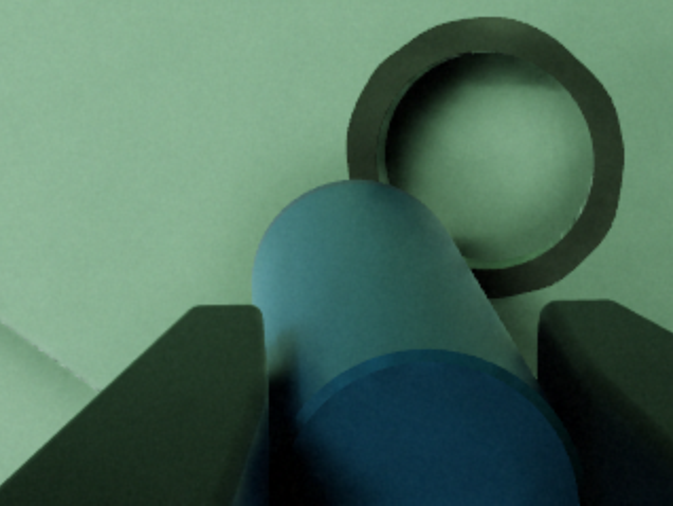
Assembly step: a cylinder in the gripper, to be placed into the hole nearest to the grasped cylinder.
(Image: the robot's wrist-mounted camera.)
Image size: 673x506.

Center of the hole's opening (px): (483,160)
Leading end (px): (356,282)
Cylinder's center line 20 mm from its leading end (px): (377,351)
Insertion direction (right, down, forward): [0.19, 0.10, 0.98]
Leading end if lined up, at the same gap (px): (479,163)
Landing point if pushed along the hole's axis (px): (364,274)
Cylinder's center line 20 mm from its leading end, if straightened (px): (321,315)
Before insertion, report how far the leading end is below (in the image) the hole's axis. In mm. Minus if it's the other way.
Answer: +9.1
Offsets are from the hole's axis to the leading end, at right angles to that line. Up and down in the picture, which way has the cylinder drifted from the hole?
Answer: Down
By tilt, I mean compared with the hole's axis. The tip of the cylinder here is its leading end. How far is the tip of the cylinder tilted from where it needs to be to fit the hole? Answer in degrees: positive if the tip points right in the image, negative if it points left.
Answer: -10°
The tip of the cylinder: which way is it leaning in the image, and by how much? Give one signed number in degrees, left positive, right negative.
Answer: 10°
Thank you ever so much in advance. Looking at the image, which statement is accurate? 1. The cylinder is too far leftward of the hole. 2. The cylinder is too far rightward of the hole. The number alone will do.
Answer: 1
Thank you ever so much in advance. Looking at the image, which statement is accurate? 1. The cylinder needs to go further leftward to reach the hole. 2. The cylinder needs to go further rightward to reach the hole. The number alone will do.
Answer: 2
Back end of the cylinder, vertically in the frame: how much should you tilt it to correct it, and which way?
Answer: 7°, up
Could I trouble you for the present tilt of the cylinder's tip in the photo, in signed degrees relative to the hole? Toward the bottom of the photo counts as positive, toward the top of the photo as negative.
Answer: -7°
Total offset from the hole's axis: 13.2 mm
